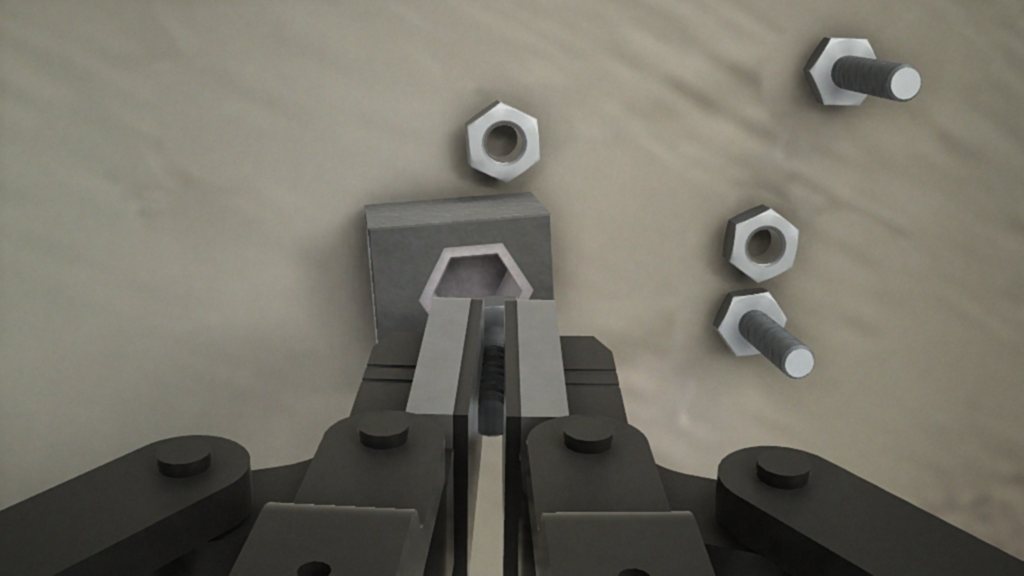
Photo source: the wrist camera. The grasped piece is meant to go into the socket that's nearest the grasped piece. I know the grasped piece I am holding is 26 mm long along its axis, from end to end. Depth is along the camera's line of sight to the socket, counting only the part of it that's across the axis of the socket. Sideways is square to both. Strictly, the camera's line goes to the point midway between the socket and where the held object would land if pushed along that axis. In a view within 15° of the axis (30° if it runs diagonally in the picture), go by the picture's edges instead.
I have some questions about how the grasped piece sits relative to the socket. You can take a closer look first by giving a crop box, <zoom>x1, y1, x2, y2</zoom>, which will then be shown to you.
<zoom>400, 180, 640, 420</zoom>
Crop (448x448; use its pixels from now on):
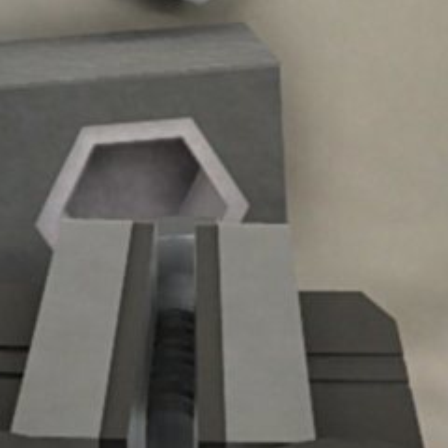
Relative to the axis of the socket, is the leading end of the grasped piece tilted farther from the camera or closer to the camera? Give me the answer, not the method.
Closer
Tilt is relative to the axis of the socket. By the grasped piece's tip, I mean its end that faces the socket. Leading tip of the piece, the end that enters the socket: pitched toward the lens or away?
Toward the lens
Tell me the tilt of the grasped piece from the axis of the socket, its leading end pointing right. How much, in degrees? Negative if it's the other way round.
11
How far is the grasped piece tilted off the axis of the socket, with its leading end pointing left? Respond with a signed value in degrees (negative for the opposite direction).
-11
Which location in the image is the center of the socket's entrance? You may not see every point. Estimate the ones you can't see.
(142, 215)
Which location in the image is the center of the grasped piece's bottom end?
(177, 284)
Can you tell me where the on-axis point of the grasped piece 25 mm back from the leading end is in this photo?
(171, 434)
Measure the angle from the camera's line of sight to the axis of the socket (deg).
17°
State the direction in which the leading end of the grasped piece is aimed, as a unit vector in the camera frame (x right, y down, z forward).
[0.01, -0.37, 0.93]
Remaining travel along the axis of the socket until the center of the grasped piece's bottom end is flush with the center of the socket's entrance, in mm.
20.9 mm
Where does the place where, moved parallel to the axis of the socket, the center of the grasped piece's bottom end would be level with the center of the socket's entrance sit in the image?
(145, 215)
